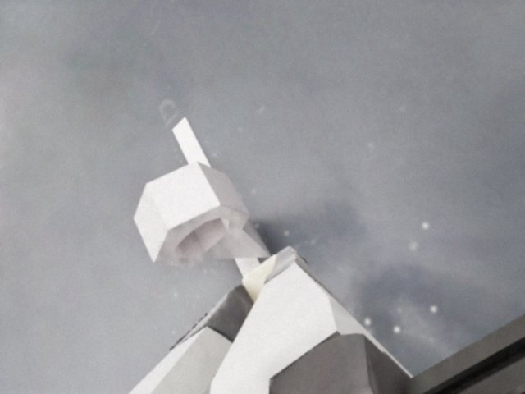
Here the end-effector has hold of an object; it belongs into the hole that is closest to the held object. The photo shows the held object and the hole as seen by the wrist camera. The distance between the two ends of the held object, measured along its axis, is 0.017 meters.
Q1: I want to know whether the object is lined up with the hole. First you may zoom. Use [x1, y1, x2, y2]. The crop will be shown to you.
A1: [90, 100, 310, 320]
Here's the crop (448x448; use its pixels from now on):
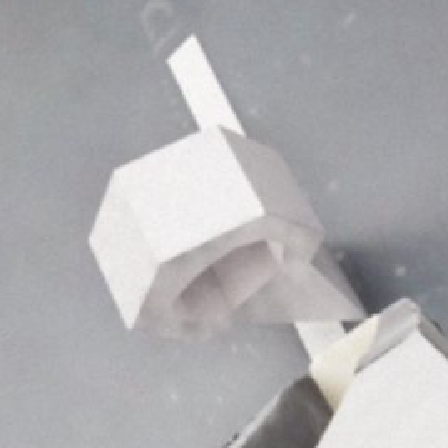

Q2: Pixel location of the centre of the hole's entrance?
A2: x=229, y=282

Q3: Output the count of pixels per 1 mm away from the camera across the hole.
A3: 3.1

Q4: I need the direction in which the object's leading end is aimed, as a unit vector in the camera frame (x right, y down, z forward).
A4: [-0.52, -0.82, 0.26]

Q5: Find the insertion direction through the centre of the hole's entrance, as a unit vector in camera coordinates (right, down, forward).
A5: [-0.46, -0.75, 0.48]

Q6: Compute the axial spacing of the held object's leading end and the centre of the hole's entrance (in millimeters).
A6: 16.1 mm

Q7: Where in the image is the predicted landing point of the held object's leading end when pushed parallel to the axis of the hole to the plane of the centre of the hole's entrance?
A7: x=301, y=251

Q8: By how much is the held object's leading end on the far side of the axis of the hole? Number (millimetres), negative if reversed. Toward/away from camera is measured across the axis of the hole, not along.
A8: 2.4

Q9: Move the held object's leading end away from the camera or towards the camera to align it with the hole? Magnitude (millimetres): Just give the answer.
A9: Towards, 2.4 mm

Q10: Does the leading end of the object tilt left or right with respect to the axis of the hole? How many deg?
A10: Left, 3°

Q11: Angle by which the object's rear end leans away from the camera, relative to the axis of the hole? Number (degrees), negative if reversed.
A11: 13
